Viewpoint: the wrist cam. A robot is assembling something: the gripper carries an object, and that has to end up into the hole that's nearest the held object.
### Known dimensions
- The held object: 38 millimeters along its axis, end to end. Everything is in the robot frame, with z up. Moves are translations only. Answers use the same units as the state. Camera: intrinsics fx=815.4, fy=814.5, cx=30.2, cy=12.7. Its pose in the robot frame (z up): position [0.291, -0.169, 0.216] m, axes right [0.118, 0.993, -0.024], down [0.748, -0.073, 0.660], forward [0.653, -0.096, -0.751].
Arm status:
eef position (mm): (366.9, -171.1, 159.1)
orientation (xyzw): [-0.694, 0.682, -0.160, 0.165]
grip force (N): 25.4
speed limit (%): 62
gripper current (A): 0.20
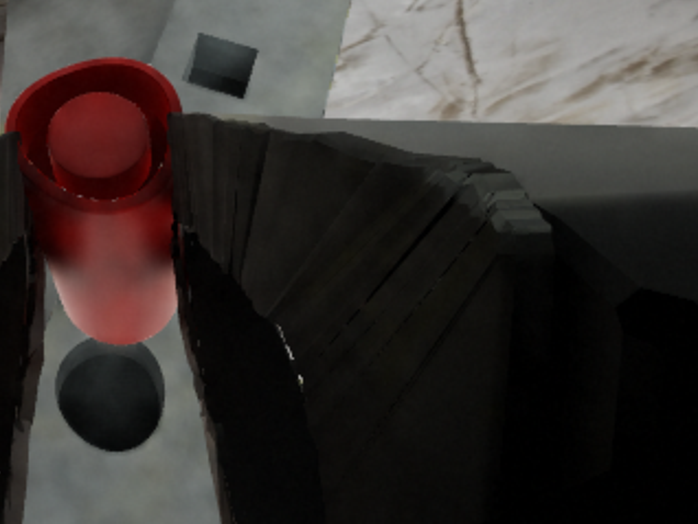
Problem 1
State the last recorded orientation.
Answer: [-0.694, 0.682, -0.160, 0.165]
